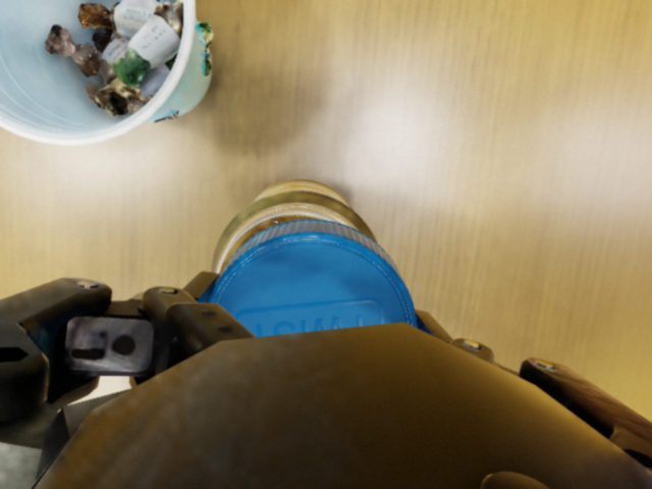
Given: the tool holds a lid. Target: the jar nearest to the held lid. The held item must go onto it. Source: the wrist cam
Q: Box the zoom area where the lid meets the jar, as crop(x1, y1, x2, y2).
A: crop(160, 170, 460, 470)
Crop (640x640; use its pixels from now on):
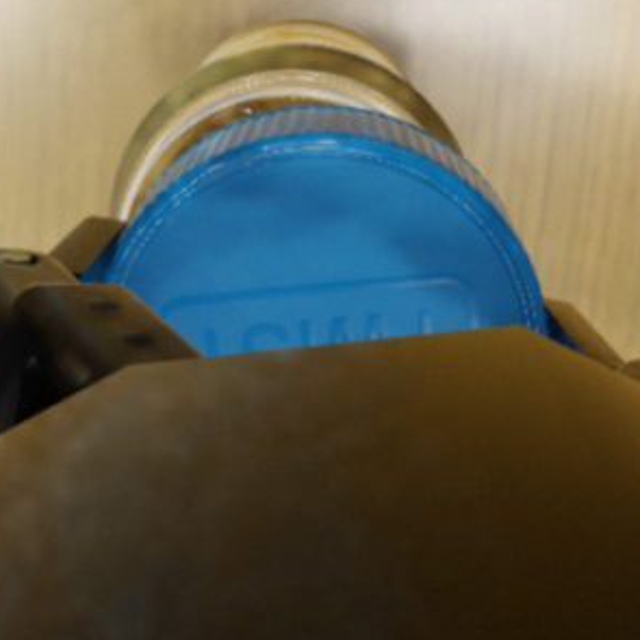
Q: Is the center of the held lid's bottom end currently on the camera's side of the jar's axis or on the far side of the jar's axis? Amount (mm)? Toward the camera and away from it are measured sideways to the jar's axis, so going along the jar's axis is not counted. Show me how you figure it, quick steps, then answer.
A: Leading end at (321, 310), jar at (291, 261)
Gap along the axis ≈ 9.7 mm
Pushed straight on, it lands at (321, 292)
Its miss has a component of 30.2 px away from the camera
Scale that way ≈ 5.29 px/mm
Offset = 30.2 / 5.29 = 5.7 mm
So: far side, 5.7 mm
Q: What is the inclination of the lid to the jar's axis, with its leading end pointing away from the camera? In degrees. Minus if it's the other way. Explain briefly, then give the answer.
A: If it were straight, the lid would be seen about 19° from end-on
It's seen about 22° from end-on
Its back end leans 22 - 19 = 3° away from the camera, so its leading end points towards the camera
So: -3
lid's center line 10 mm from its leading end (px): (321, 333)
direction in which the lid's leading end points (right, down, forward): [-0.02, -0.24, 0.97]
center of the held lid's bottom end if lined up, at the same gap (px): (290, 278)
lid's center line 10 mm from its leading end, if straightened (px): (322, 330)
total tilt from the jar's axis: 3°
